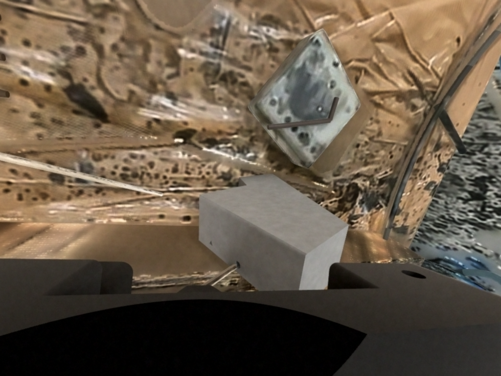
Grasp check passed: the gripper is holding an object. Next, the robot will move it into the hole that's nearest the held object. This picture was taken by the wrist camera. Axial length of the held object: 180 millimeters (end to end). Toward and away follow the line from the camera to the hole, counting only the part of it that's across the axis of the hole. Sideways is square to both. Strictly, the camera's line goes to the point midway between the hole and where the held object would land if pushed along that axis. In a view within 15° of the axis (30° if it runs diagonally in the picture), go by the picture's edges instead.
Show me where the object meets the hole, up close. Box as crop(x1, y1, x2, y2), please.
crop(180, 210, 280, 310)
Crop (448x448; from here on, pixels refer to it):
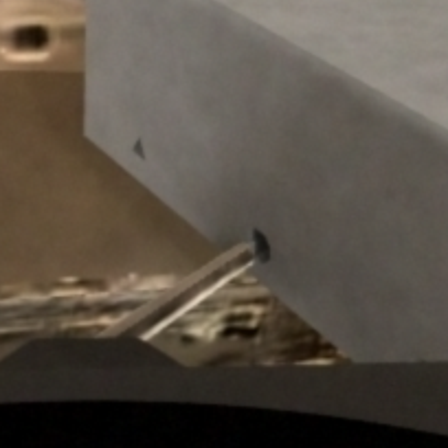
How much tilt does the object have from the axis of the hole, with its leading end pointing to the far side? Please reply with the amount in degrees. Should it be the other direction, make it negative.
6.7
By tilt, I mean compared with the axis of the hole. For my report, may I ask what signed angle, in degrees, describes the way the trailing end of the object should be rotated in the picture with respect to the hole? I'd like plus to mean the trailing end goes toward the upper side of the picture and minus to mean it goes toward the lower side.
+4.7°
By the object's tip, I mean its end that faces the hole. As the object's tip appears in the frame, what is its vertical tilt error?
Tip tilted up
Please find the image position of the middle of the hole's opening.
[259, 246]
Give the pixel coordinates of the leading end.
[249, 251]
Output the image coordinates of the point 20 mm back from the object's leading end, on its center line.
[147, 320]
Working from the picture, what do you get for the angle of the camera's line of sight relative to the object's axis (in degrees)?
51.1 degrees
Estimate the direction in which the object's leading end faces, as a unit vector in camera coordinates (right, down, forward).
[0.61, -0.16, 0.78]
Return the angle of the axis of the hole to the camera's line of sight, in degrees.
57.1 degrees
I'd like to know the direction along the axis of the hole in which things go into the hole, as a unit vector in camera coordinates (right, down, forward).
[0.72, -0.15, 0.68]
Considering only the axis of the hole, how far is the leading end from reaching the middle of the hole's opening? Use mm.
1.6 mm
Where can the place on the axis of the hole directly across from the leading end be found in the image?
[251, 250]
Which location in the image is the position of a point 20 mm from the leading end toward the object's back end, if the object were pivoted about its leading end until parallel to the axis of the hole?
[134, 312]
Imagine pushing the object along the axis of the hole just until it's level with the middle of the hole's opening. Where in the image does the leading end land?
[257, 246]
